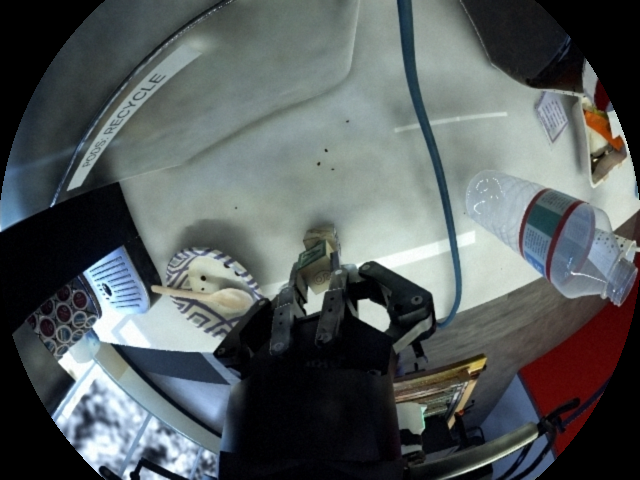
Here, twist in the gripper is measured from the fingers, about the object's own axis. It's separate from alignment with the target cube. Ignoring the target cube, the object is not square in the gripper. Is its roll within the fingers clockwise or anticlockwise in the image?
Anticlockwise
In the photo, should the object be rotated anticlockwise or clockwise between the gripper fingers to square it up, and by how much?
It should be rotated 8° clockwise between the fingers.
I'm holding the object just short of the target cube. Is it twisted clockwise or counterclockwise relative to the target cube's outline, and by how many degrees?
Counterclockwise, 16 degrees.
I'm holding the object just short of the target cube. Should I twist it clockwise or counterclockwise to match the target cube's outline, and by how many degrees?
Clockwise, 16 degrees.
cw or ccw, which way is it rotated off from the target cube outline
ccw
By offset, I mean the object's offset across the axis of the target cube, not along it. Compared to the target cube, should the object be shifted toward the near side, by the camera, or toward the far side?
Toward the near side, 5.8 mm.
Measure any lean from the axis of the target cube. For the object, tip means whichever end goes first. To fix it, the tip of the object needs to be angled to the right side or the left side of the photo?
It needs to be angled to the right side.
